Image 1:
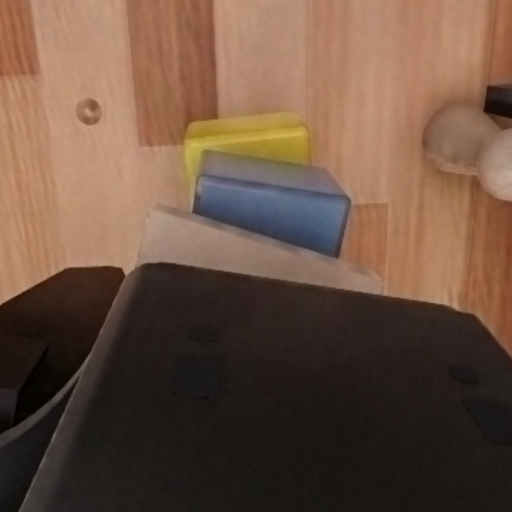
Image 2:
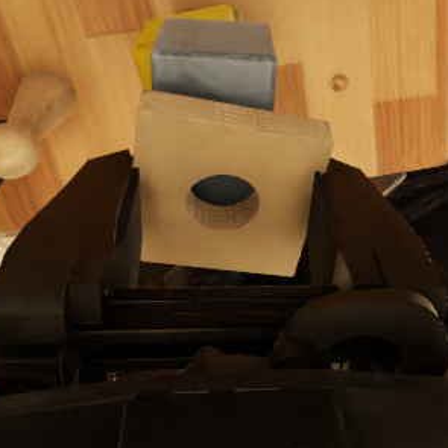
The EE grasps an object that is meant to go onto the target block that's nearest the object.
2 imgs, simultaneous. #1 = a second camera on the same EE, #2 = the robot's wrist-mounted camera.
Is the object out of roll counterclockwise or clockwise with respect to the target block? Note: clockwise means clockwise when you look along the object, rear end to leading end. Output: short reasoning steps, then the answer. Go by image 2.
Across its leading end, its midline runs from [135, 168] to [309, 188]
Matched to the target block, that would run from [135, 177] to [310, 180]
So it's rolled about 7° clockwise
Final answer: Clockwise

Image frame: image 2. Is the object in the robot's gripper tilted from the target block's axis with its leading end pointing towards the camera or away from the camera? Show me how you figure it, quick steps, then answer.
Leading end at [224, 179]
10 mm back along its center line: [224, 205]
If it were straight, that would be at [224, 201]
The difference has a component of 4.5 px away from the camera
At about 3.64 px/mm, that's 4.5 / 3.64 = 1.2 mm
Its rear end leans asin(1.2 / 10) = 7° that way, so its leading end points towards the camera
Final answer: Towards

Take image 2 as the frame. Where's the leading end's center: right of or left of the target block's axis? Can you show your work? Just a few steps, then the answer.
Leading end at [224, 179], target block at [212, 167]
Gap along the axis ≈ 5.4 mm
Pushed straight on, it lands at [224, 167]
Its miss has a component of 12.3 px right
Scale that way ≈ 3.99 px/mm
Offset = 12.3 / 3.99 = 3.1 mm
Final answer: Right
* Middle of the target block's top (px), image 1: [248, 333]
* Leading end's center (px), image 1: [234, 343]
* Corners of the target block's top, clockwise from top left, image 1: [196, 173], [355, 198], [291, 466], [157, 449]
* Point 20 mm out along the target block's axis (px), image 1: [253, 383]
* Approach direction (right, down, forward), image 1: [-0.01, -0.38, 0.93]
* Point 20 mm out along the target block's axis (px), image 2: [210, 212]
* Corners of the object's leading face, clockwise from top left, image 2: [142, 89], [330, 115], [290, 251], [129, 236]
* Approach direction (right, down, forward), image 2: [-0.10, -0.46, 0.88]
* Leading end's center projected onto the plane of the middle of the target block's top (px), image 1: [233, 331]

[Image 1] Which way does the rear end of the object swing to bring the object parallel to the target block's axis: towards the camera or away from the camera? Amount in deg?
Away, 7 degrees
